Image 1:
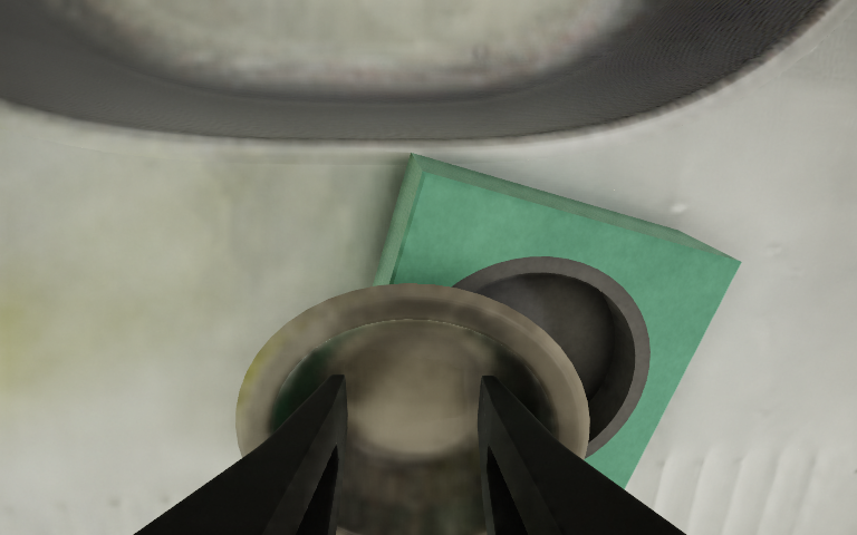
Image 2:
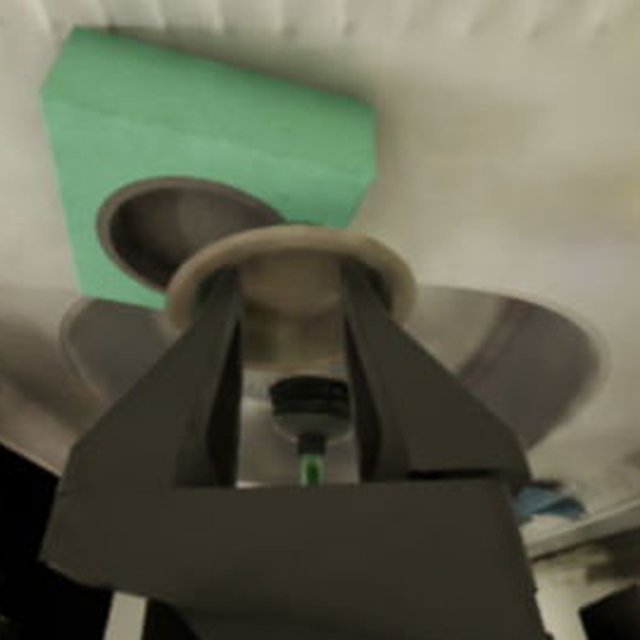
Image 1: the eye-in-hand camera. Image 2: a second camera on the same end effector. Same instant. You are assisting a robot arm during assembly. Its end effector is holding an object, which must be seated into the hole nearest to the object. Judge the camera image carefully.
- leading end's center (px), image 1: [414, 389]
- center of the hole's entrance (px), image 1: [526, 378]
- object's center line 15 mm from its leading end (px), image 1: [413, 435]
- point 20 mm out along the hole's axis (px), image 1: [555, 431]
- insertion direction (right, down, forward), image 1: [-0.12, -0.35, 0.93]
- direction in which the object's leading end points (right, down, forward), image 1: [0.00, -0.41, 0.91]
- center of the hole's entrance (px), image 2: [200, 251]
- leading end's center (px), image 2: [289, 266]
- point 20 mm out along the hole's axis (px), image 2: [189, 307]
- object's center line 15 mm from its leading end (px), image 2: [291, 307]
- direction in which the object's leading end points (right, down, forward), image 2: [-0.05, -0.81, 0.59]
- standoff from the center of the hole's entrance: 3.6 mm
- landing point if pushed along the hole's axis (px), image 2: [290, 257]
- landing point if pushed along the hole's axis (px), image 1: [413, 380]

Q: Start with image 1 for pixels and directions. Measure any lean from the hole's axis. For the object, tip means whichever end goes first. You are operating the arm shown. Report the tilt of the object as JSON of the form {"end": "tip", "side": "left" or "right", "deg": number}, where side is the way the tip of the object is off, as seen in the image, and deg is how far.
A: {"end": "tip", "side": "right", "deg": 8}

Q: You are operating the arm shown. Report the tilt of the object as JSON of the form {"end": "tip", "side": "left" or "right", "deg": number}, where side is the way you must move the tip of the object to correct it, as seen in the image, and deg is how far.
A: {"end": "tip", "side": "left", "deg": 8}

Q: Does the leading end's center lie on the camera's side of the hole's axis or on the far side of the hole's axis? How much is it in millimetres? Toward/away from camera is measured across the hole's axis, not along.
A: camera's side, 10.2 mm

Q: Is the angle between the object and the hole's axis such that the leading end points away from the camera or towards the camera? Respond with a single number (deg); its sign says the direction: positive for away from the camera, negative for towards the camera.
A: -1

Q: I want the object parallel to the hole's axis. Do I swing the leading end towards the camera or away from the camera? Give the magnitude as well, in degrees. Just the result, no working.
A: away, 1°
